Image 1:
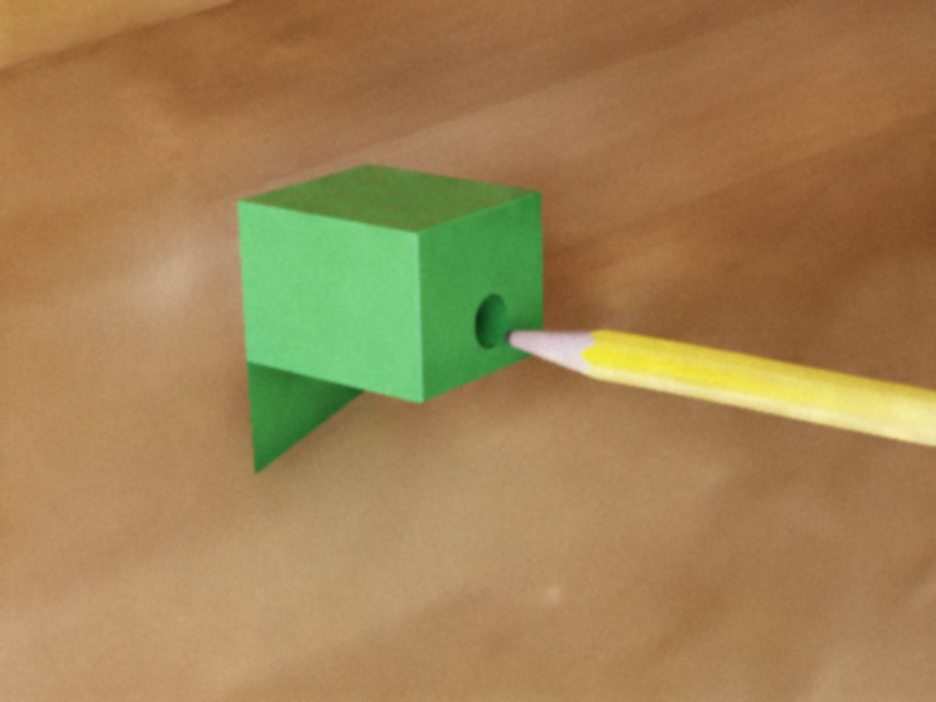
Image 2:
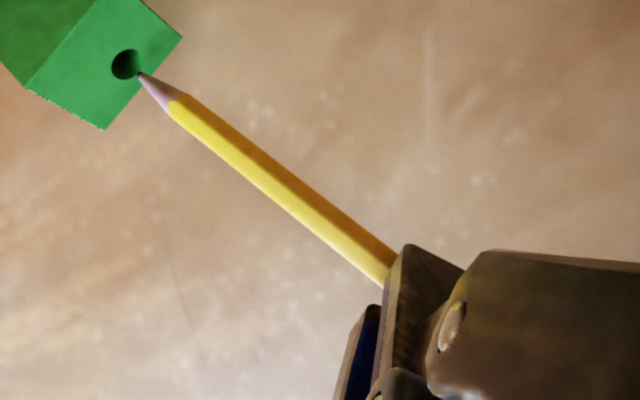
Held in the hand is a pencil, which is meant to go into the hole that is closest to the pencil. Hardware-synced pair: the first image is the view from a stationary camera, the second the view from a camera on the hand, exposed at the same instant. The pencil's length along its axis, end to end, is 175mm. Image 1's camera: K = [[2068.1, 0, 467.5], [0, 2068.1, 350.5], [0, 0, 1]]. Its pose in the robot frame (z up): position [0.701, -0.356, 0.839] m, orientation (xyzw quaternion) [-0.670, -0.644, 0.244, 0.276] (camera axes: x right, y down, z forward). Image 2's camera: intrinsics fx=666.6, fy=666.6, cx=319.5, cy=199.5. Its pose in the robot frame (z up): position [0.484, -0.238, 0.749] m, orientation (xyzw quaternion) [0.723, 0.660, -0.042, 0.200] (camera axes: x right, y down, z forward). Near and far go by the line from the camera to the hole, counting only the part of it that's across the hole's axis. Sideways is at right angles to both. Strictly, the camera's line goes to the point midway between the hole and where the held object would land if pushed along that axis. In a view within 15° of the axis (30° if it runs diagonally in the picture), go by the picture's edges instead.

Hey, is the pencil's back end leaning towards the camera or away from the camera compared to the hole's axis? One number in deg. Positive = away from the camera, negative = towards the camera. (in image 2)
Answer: +0.5
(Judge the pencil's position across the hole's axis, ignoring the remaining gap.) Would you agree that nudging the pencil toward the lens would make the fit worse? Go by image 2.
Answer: No
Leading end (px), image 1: [505, 336]
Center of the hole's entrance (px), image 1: [491, 321]
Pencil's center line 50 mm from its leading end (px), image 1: [801, 396]
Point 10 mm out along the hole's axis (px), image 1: [543, 332]
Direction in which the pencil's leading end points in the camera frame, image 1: [-0.83, -0.17, 0.54]
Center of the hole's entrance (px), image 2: [127, 64]
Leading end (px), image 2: [138, 73]
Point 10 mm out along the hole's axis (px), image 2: [150, 86]
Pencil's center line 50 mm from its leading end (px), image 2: [281, 186]
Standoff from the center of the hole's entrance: 0.0027 m
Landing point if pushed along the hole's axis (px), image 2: [132, 68]
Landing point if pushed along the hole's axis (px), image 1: [491, 333]
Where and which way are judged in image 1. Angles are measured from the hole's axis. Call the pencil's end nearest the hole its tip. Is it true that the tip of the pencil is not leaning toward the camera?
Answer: No
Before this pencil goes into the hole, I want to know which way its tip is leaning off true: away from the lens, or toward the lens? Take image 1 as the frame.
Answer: Toward the lens
